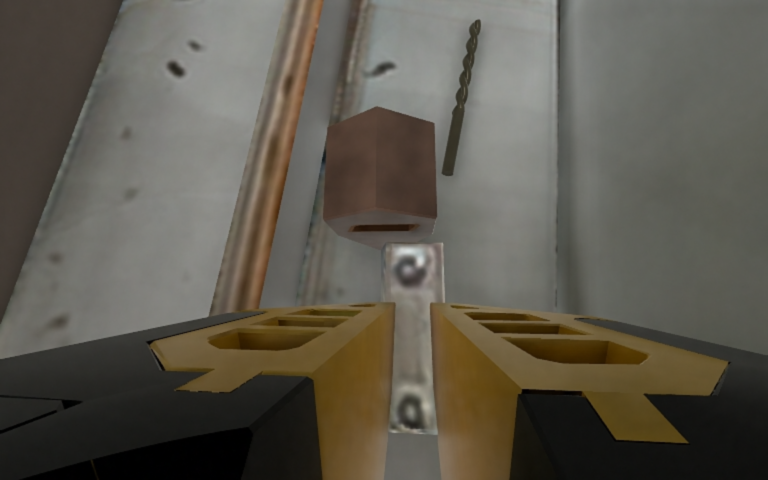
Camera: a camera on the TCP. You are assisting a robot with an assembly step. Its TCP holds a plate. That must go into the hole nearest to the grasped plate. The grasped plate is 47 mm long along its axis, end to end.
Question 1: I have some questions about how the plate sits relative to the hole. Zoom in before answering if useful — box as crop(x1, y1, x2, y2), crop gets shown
crop(230, 90, 600, 460)
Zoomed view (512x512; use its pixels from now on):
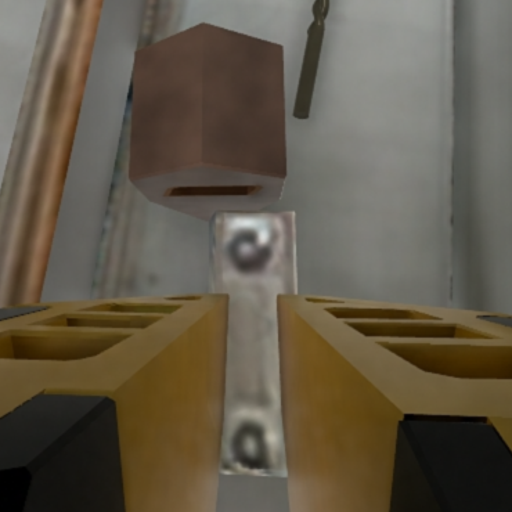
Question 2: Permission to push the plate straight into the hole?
Not yet. Shift the plate 8.0 mm to the left and 3.5 mm further from the camera. Then slide it straight in.
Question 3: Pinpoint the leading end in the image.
(250, 211)
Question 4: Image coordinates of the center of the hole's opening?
(210, 191)
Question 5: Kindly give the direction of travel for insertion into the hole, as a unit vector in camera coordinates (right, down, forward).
[0.01, -0.98, 0.22]
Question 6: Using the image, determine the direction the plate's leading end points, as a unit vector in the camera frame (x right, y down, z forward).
[0.01, -0.97, 0.24]
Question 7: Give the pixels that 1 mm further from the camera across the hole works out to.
1.2
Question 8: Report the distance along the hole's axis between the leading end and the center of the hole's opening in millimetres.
5.0 mm
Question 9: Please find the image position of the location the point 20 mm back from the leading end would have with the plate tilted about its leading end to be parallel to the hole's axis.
(251, 317)
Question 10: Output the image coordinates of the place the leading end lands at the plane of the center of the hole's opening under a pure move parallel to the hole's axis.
(250, 186)
